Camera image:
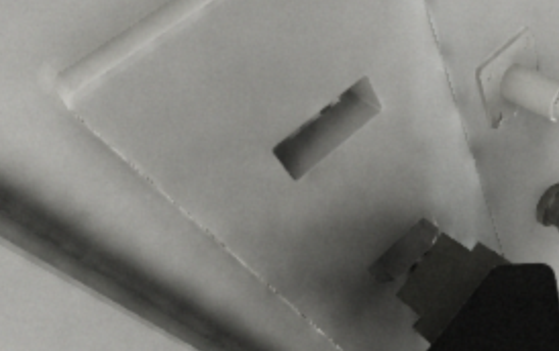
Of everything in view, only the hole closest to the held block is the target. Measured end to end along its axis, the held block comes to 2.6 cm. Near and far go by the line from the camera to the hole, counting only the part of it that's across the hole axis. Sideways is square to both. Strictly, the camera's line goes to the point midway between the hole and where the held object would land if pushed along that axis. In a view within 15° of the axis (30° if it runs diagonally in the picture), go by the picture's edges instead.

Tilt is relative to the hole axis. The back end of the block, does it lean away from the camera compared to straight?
No
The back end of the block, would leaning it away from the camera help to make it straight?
Yes
